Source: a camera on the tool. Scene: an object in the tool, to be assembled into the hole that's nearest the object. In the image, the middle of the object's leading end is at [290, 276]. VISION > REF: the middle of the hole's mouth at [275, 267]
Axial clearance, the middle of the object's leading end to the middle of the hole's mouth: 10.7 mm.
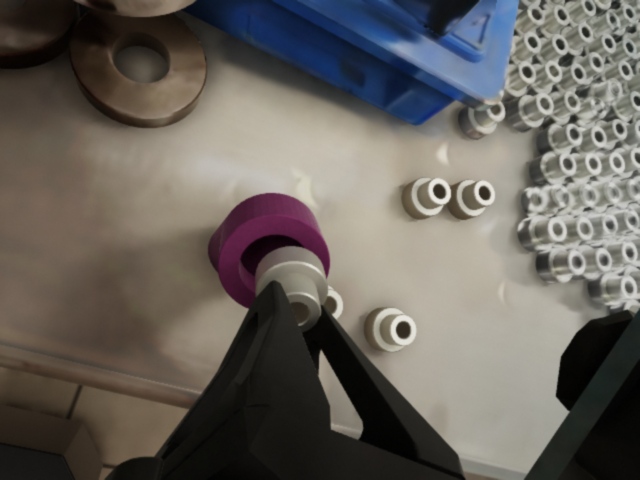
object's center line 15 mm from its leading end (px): [292, 297]
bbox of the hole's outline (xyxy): [238, 234, 310, 297]
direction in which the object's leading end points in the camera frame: [-0.14, -0.48, 0.87]
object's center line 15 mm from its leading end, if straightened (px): [293, 295]
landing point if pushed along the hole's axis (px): [287, 264]

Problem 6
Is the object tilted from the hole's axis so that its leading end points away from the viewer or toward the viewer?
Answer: toward

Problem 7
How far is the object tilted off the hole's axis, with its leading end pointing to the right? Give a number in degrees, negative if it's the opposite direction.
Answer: +1

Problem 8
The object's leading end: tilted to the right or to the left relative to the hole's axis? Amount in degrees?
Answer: 1° right
